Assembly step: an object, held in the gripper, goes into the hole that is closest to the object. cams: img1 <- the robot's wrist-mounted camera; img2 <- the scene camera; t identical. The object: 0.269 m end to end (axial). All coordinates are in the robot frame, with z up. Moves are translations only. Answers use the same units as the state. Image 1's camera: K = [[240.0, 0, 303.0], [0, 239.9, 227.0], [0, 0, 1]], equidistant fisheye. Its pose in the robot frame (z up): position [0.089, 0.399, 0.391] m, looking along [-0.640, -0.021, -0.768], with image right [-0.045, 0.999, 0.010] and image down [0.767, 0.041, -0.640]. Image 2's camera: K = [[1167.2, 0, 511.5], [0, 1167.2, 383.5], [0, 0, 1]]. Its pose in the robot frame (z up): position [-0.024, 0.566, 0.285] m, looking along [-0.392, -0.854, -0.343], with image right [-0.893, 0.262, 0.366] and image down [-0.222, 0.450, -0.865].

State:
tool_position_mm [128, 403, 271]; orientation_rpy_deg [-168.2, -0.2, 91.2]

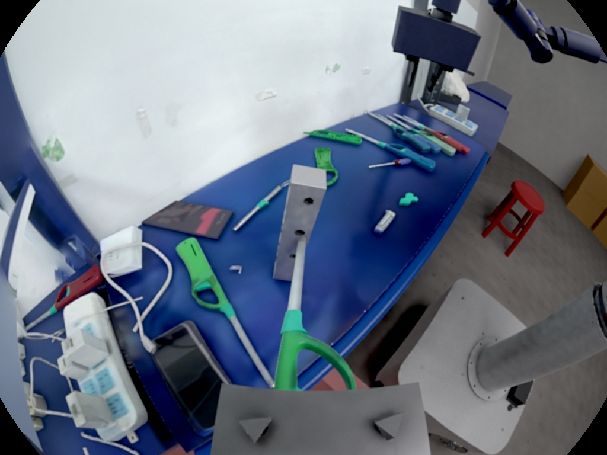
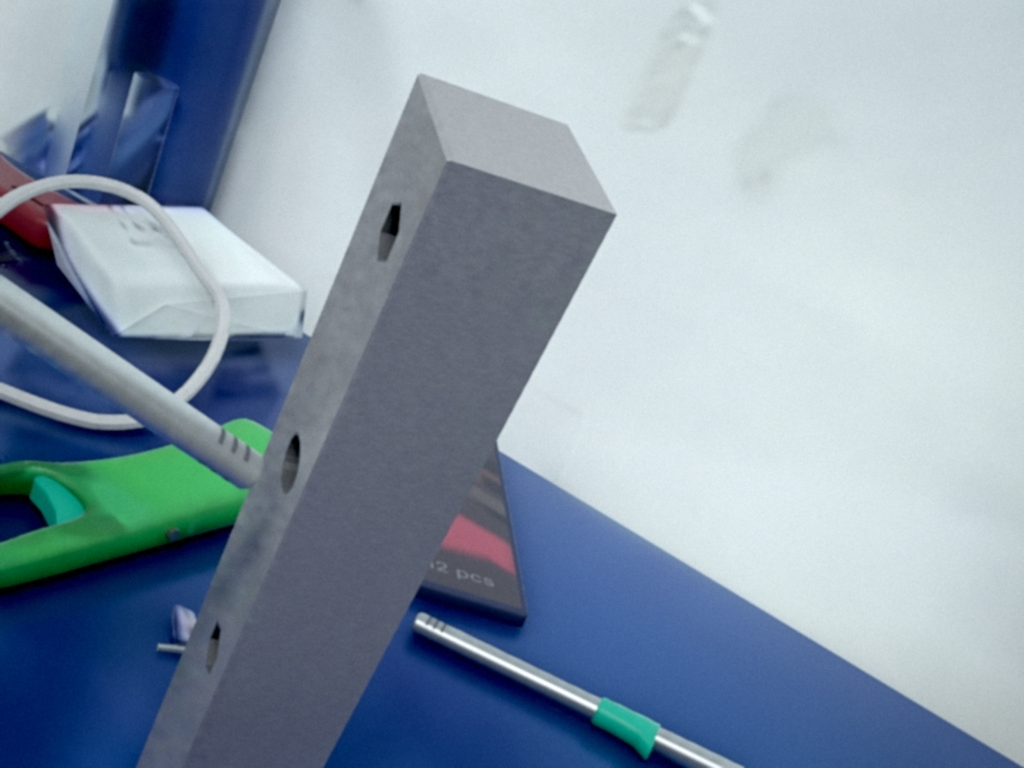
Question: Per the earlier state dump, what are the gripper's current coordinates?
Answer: [128, 403, 271]
